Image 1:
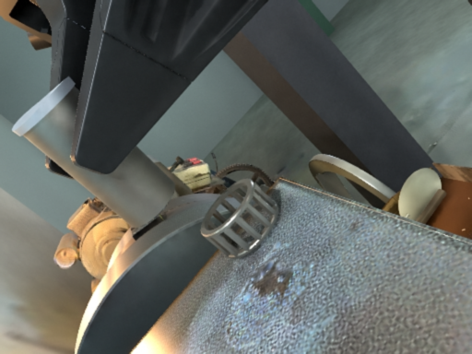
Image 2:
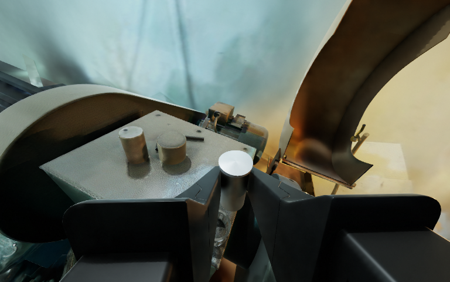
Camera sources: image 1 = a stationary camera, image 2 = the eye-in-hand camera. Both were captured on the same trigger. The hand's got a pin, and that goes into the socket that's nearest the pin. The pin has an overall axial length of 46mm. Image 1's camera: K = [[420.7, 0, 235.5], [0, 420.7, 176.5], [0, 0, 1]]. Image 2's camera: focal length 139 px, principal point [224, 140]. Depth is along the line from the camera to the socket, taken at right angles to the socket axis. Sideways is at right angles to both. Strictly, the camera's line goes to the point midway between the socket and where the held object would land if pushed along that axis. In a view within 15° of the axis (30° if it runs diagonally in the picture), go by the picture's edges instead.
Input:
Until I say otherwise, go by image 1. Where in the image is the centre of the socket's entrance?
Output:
[225, 206]

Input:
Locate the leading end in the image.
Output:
[153, 204]

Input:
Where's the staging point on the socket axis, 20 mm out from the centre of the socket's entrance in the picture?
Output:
[181, 167]

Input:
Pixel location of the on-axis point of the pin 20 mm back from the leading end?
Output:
[108, 163]

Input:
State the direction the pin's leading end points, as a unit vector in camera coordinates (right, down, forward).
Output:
[0.61, 0.66, 0.45]

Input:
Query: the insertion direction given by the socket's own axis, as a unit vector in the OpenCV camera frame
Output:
[0.70, 0.65, 0.31]

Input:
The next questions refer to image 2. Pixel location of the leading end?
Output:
[232, 199]

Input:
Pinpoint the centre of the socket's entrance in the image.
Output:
[216, 223]

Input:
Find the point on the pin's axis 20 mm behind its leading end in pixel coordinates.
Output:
[233, 185]

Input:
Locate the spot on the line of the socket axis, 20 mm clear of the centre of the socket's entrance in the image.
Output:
[220, 212]

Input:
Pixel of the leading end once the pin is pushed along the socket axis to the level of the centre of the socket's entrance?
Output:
[228, 209]

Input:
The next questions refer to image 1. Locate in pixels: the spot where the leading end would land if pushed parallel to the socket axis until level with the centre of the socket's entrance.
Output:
[193, 236]

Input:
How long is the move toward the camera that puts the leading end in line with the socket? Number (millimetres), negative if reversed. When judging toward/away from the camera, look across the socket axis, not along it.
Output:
5.0

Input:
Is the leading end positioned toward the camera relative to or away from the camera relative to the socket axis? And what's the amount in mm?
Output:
5.0 mm away

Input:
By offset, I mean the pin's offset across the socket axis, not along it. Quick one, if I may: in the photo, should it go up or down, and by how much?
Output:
Up, 15.0 mm

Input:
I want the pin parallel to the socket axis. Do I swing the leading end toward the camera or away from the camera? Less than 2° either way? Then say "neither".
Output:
Toward

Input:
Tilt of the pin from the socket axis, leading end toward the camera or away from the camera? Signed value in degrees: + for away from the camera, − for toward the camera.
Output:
9

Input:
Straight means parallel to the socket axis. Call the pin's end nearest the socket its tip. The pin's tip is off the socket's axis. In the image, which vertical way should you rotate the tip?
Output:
Up
